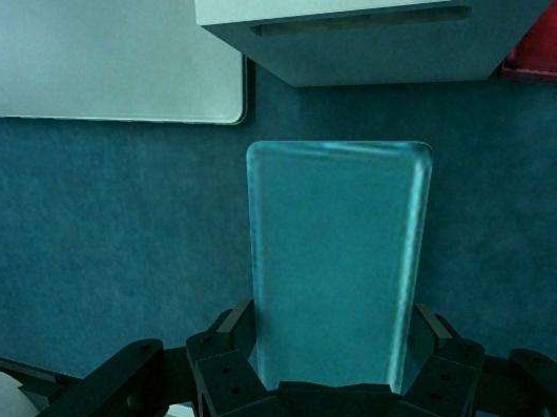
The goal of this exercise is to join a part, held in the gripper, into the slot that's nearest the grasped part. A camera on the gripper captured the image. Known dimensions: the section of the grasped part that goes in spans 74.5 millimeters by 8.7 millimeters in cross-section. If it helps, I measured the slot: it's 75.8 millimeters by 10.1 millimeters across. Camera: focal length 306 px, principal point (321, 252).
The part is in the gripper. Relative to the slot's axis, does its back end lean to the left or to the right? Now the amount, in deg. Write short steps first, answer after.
Leading end at (337, 139)
50 mm back along its center line: (336, 259)
If it were straight, that would be at (332, 262)
The difference has a component of 4.4 px to the right
At about 2.28 px/mm, that's 4.4 / 2.28 = 1.9 mm
Its back end leans asin(1.9 / 50) = 2° that way, so its leading end points to the left
Answer: 2° right
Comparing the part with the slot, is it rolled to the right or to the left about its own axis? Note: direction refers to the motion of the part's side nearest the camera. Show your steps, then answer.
Across its leading end, its midline runs from (251, 140) to (424, 138)
Matched to the slot, that would run from (258, 140) to (428, 138)
So it's rolled about 15° to the right
Answer: right
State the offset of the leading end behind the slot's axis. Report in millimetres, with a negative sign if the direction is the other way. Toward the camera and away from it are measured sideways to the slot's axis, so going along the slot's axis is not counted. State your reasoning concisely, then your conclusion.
Leading end at (337, 139), slot at (351, 22)
Gap along the axis ≈ 38.0 mm
Pushed straight in, it lands at (341, 25)
Its miss has a component of 2.7 px away from the viewer
Scale that way ≈ 1.25 px/mm
Offset = 2.7 / 1.25 = 2.2 mm
Answer: 2.2
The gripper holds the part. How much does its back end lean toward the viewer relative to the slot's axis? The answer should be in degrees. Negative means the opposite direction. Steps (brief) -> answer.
If it were straight, the part would be seen about 86° from end-on
It's seen about 91° from end-on
Its back end leans 91 - 86 = 5° away from the viewer, so its leading end points toward the viewer
Answer: -5
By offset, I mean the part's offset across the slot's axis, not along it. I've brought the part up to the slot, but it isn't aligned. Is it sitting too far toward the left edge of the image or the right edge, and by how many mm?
The left edge, 3.3 mm
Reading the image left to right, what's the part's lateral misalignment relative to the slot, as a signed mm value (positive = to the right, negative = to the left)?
-3.3 mm
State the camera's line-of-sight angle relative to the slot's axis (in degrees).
69
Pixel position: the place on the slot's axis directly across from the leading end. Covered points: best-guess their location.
(345, 139)
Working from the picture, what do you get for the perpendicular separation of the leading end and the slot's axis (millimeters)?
3.9
